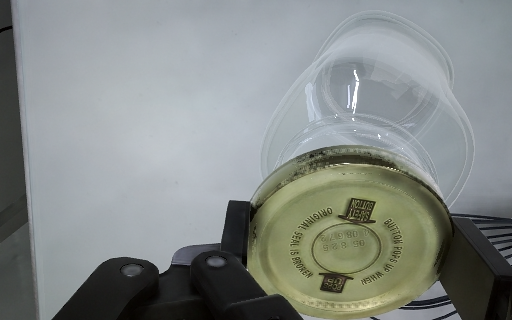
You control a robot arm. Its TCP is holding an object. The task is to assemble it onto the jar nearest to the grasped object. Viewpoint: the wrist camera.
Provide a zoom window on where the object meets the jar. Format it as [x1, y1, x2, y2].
[190, 10, 490, 310]
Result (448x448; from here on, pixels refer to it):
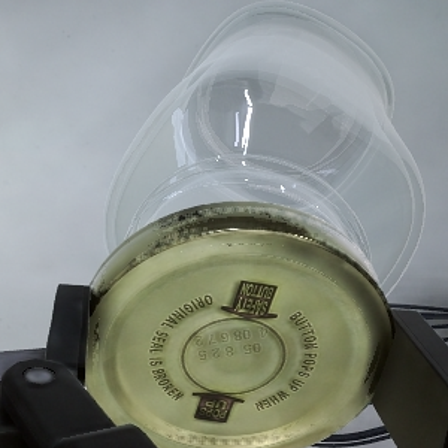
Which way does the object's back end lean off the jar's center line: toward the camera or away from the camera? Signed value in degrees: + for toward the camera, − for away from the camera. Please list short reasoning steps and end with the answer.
Leading end at (229, 326)
10 mm back along its center line: (234, 358)
If it were straight, that would be at (223, 351)
The difference has a component of 4.4 px away from the camera
At about 3.97 px/mm, that's 4.4 / 3.97 = 1.1 mm
Its back end leans asin(1.1 / 10) = 6° that way, so its leading end points toward the camera
Final answer: -6
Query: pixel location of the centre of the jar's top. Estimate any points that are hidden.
(237, 296)
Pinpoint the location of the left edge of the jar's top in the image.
(115, 268)
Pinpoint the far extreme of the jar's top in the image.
(214, 396)
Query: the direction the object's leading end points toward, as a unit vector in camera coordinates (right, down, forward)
[0.04, -0.55, 0.84]
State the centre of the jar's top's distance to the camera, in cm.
18.4 cm
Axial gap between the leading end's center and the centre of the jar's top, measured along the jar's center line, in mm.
13.3 mm
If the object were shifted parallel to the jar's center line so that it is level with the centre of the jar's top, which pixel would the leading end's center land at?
(235, 296)
